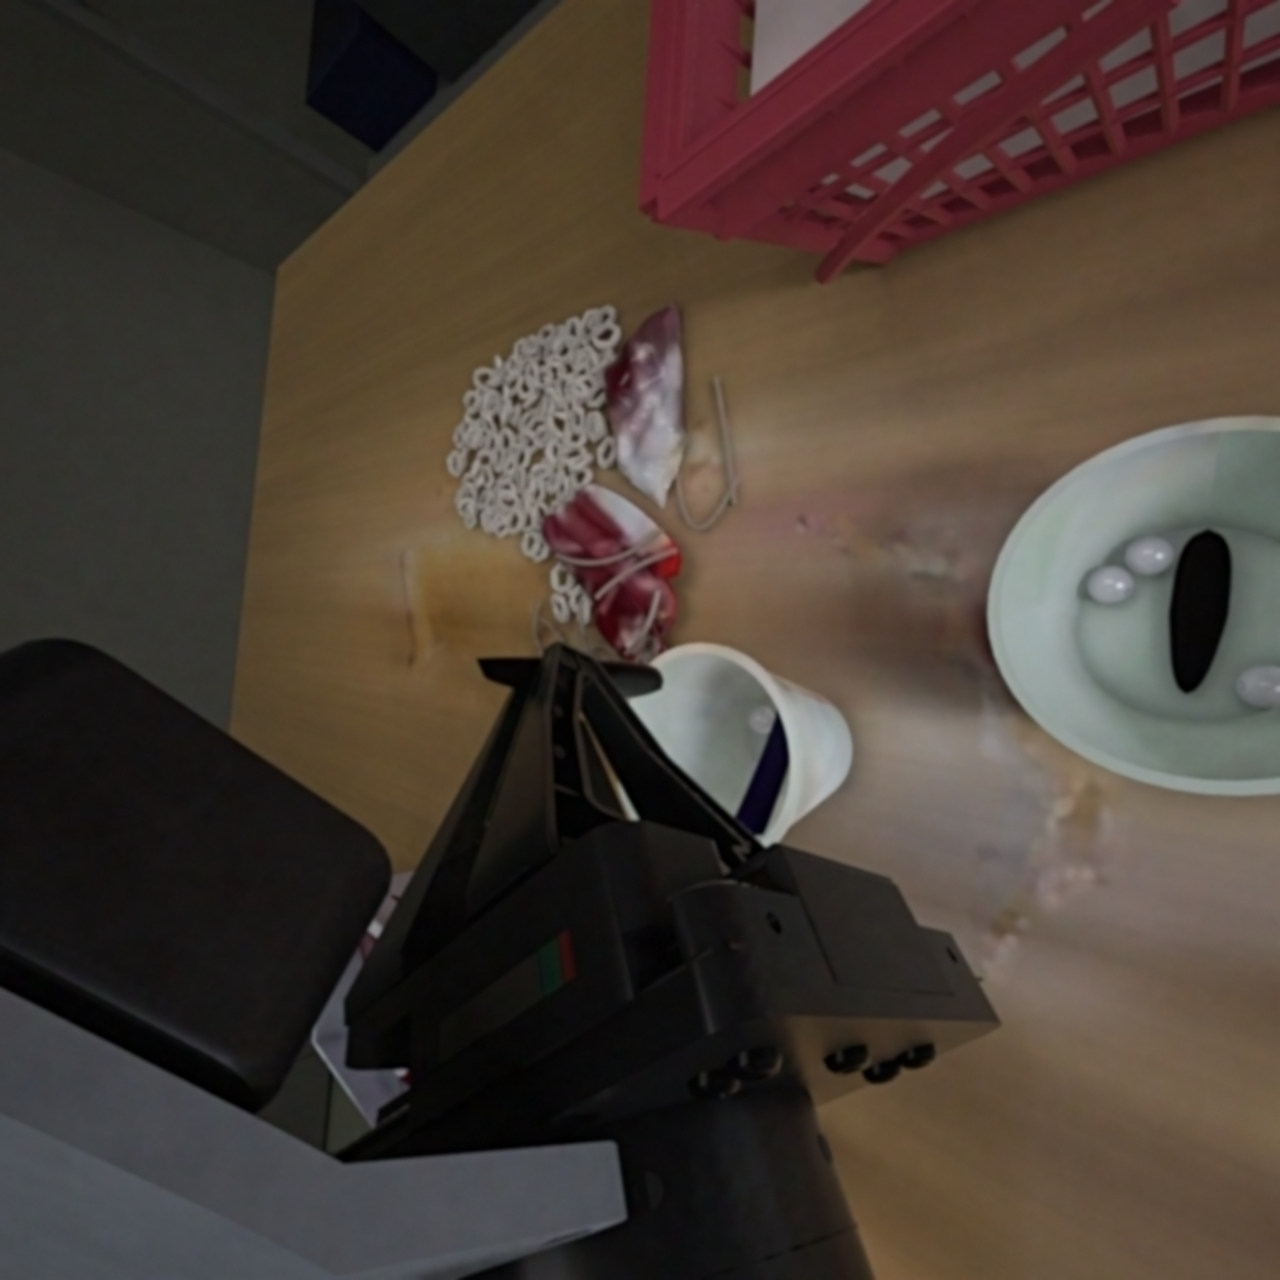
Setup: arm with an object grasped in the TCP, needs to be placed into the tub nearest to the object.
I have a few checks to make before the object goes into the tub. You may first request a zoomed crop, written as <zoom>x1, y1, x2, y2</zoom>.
<zoom>450, 340, 990, 880</zoom>
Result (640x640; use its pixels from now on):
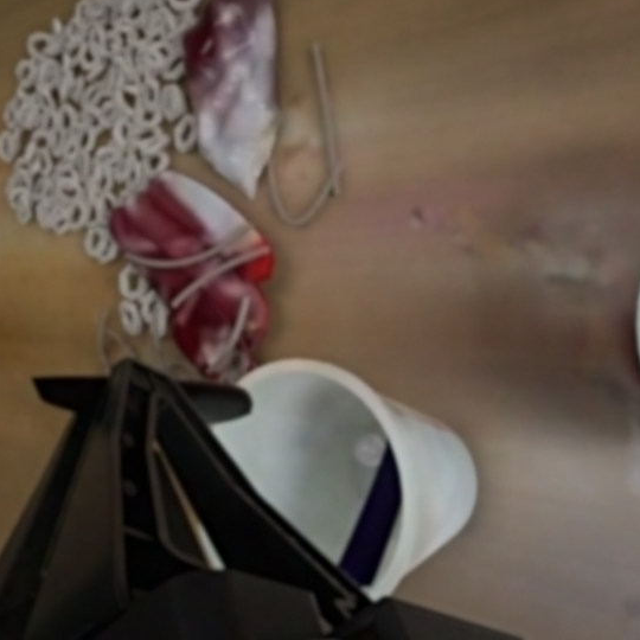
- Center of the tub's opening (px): (291, 492)
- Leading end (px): (245, 406)
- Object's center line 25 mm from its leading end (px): (190, 402)
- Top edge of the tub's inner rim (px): (286, 370)
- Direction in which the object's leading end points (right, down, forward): [0.58, 0.09, 0.81]
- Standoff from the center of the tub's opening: 10 mm
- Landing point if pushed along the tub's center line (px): (267, 407)

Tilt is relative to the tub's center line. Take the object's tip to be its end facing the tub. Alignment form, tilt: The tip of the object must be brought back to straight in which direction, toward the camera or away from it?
The tip must be brought back 6° toward the camera.

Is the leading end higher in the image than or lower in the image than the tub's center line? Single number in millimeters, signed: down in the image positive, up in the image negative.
-24

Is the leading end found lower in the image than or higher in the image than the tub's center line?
Higher

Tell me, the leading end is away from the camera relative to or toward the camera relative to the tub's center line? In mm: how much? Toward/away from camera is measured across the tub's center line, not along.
7 mm away
